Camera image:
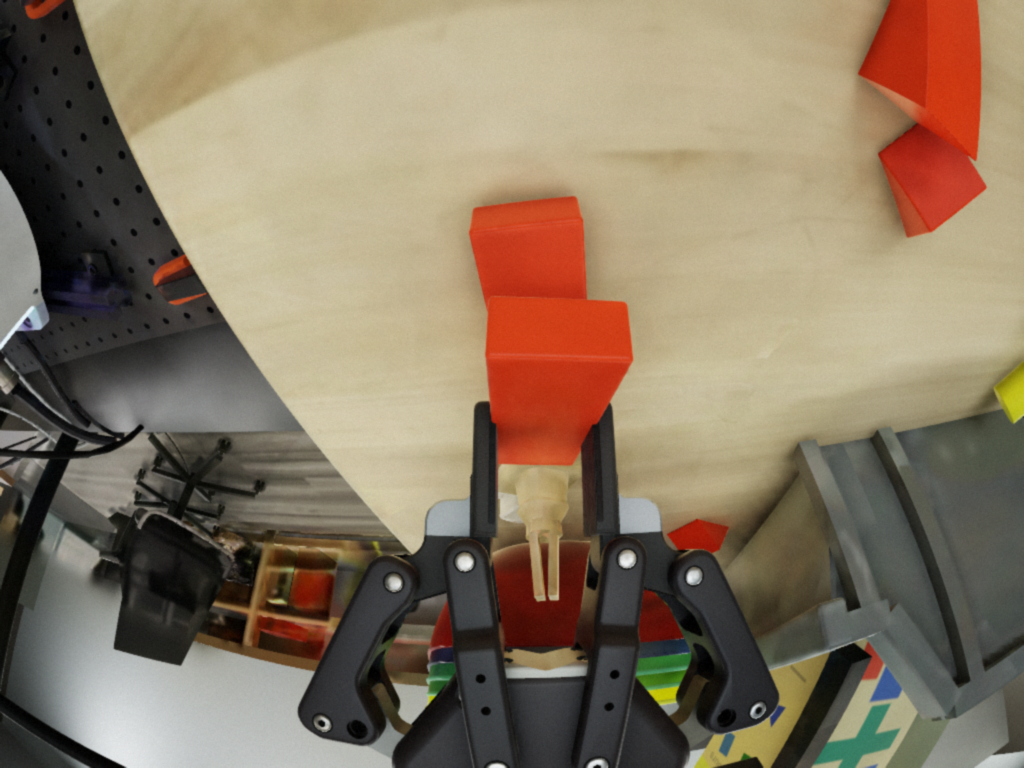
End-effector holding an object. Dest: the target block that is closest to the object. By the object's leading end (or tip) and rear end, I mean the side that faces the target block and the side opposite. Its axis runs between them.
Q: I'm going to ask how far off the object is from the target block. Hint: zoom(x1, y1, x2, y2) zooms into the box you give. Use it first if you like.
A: zoom(330, 140, 770, 580)
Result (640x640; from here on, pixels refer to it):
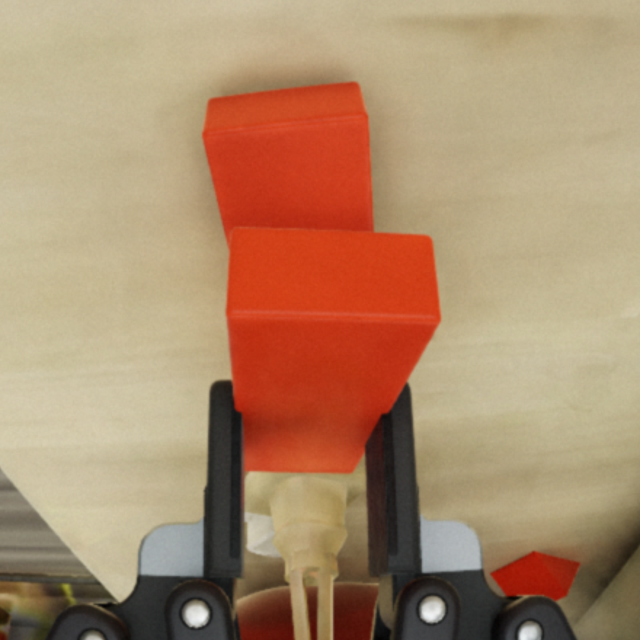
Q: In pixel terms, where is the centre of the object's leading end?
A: (310, 352)
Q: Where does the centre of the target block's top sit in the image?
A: (308, 303)
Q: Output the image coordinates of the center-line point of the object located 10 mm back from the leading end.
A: (310, 399)
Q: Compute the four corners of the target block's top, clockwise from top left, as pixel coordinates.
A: (197, 132), (371, 112), (379, 417), (267, 426)
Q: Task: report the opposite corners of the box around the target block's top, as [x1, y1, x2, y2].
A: [197, 112, 379, 426]
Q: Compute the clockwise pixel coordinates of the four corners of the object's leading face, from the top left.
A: (230, 224), (433, 232), (352, 421), (242, 418)
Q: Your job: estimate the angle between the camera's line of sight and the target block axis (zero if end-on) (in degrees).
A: 45°
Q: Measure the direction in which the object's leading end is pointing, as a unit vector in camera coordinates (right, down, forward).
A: [0.02, -0.92, 0.40]
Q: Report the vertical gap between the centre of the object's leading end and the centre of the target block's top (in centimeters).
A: 1.35 cm
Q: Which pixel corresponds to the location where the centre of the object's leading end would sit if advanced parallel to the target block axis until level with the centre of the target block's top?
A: (308, 305)
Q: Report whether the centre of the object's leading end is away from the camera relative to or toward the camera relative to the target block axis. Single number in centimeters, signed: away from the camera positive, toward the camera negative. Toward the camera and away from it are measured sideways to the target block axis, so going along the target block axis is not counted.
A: 0.05
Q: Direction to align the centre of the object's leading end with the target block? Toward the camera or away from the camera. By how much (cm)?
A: toward, 0.05 cm
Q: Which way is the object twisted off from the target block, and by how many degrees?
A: Clockwise, 9°
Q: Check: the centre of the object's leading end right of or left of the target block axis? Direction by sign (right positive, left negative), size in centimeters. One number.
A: -0.02
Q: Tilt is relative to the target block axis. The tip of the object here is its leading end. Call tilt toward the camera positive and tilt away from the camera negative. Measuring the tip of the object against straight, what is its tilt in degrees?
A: +17°
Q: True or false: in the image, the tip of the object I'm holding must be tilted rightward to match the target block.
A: False
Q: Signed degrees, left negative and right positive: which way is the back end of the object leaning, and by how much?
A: -3°
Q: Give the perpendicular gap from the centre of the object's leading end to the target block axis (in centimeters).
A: 0.05 cm
